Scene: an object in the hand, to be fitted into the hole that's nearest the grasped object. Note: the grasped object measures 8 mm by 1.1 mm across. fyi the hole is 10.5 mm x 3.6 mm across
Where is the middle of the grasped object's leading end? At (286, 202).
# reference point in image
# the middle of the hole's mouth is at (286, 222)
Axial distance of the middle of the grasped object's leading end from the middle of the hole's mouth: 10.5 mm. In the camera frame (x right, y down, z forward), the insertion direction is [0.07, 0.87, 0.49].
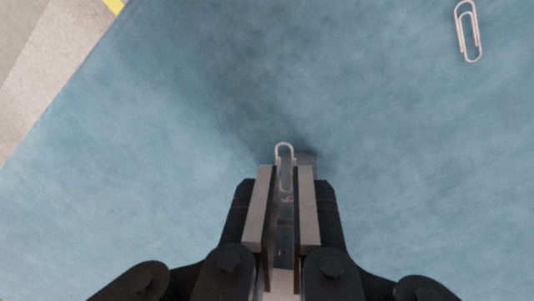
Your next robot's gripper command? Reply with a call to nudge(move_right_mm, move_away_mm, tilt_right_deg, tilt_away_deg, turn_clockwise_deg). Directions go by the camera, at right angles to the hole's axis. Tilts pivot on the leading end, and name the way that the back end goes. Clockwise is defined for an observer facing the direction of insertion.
nudge(-0.1, -0.7, -1, 2, -4)
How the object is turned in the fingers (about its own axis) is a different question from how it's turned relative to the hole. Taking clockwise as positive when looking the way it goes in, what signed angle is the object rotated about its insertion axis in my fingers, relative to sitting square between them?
8°
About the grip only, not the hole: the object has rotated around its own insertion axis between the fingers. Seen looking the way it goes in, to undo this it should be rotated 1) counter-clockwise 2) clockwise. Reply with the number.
1
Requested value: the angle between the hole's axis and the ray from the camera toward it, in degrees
46°
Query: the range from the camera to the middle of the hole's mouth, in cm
11.7 cm
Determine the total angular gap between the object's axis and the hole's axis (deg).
2°
